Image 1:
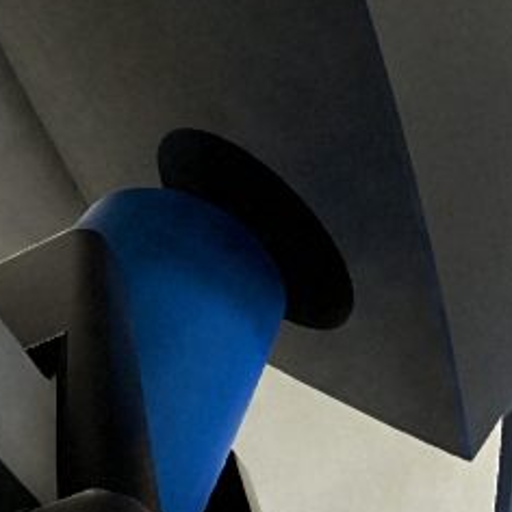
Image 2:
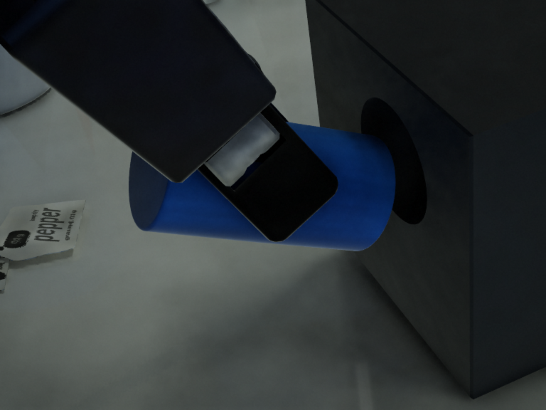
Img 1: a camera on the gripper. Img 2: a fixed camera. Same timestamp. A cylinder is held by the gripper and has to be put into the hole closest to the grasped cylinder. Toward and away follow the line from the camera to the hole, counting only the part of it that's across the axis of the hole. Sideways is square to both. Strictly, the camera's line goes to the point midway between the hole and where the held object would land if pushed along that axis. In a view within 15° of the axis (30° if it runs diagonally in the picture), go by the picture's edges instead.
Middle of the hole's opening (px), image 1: [247, 235]
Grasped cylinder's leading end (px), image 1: [179, 276]
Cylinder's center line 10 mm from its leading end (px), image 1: [149, 324]
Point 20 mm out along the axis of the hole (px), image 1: [142, 330]
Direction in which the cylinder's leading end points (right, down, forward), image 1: [0.35, -0.45, 0.82]
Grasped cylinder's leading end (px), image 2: [364, 193]
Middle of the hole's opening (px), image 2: [392, 161]
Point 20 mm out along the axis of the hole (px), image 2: [324, 187]
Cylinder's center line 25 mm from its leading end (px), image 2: [280, 182]
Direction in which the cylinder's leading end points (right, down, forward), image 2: [0.89, 0.10, 0.44]
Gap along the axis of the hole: 9.7 mm
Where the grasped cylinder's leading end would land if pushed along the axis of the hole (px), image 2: [396, 181]
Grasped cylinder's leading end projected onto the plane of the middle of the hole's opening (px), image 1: [225, 234]

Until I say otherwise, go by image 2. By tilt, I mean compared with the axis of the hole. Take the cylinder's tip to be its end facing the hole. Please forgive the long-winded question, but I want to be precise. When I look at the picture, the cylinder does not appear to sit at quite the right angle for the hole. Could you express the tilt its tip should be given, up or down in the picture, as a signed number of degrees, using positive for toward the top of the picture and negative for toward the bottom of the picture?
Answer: +24°

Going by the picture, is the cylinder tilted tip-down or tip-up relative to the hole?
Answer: tip-down

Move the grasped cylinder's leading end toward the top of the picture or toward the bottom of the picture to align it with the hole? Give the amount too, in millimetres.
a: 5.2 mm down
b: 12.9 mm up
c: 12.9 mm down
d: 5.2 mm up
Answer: d

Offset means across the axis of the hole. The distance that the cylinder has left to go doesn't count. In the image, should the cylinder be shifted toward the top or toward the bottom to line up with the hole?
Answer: Toward the top

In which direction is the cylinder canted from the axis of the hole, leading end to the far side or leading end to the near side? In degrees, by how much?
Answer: 15° to the far side

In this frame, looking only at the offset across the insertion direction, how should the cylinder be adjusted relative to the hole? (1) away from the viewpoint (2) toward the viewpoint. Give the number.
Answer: 2

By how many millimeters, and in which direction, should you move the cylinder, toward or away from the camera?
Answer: 2.4 mm toward the camera
